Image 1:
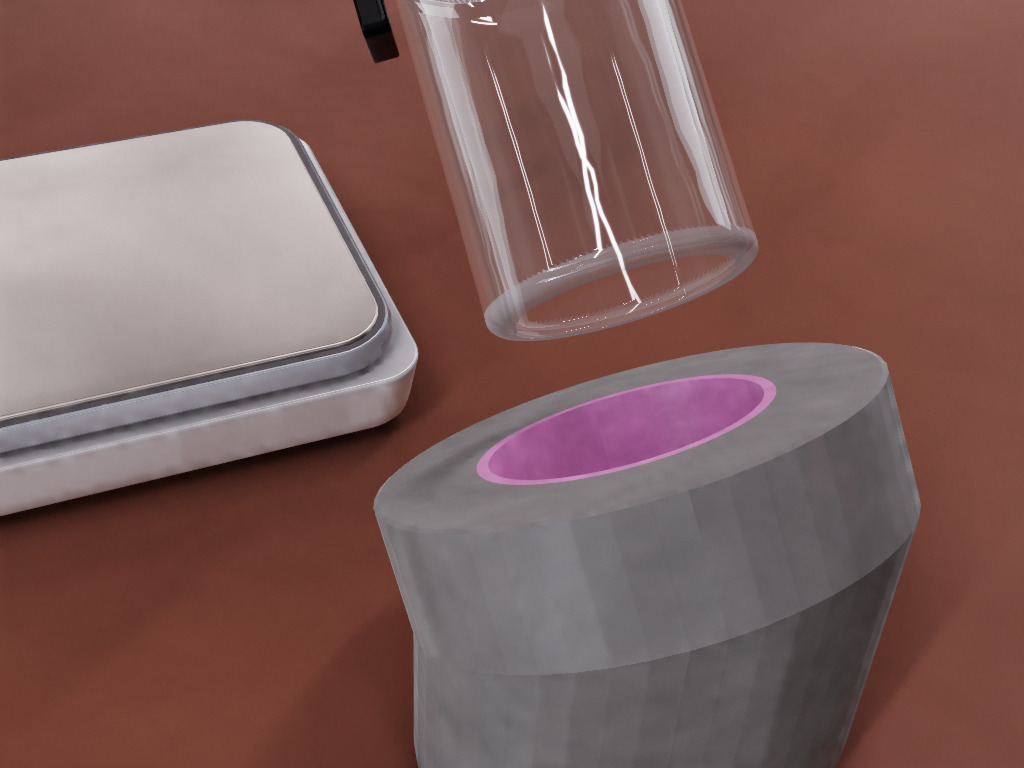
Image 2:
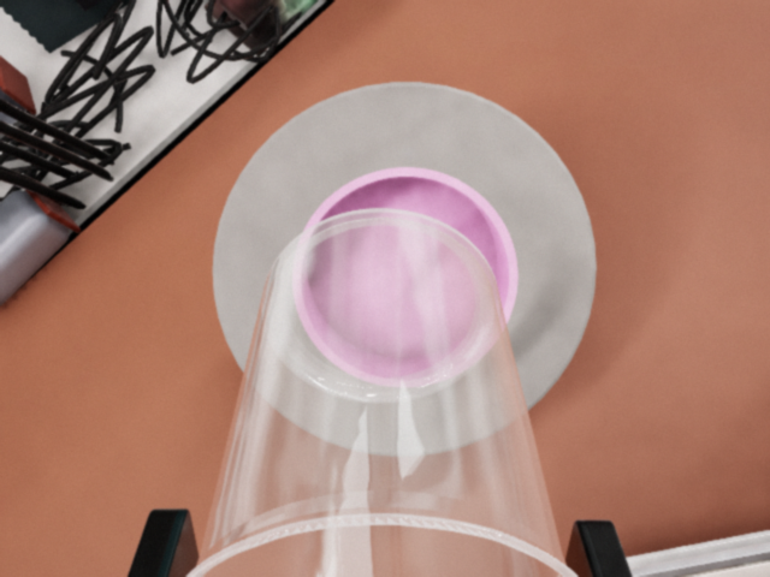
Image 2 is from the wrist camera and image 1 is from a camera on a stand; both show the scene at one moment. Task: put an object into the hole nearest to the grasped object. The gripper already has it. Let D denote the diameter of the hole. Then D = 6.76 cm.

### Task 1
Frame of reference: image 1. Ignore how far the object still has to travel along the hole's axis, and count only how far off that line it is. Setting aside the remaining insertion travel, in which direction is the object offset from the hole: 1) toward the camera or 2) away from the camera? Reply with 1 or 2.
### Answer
2
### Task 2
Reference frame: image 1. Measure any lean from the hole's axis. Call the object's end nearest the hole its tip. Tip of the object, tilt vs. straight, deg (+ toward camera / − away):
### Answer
21°
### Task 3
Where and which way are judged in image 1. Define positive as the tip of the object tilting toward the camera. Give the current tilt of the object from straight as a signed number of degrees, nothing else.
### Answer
21
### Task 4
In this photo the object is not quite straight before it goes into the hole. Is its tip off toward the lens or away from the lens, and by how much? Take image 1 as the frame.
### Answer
Toward the lens, 21°
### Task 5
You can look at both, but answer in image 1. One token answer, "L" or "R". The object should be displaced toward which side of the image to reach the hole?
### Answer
L
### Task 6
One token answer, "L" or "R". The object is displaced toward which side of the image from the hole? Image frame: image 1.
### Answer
R
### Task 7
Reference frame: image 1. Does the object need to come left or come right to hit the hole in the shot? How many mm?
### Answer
Left, 8.3 mm
